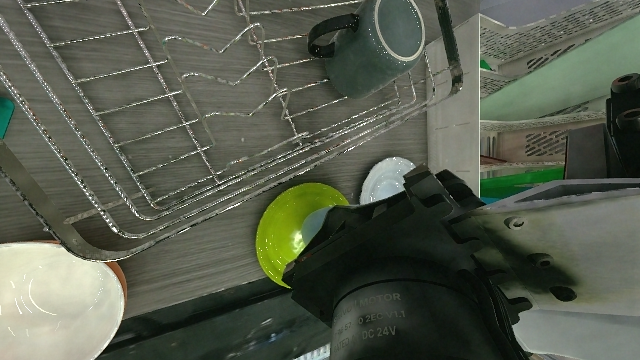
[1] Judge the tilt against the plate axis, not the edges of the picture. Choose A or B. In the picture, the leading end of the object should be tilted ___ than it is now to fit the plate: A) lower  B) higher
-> B
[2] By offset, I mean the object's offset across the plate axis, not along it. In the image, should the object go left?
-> Yes
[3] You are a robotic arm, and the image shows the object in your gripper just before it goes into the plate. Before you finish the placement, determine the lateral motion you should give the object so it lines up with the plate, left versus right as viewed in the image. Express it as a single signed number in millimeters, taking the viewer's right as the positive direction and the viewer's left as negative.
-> -8 mm
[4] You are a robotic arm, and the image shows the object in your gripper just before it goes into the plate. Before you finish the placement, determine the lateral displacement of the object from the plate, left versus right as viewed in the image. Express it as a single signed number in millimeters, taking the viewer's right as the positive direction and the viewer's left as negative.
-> +8 mm
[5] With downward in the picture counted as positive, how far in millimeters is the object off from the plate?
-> -10 mm
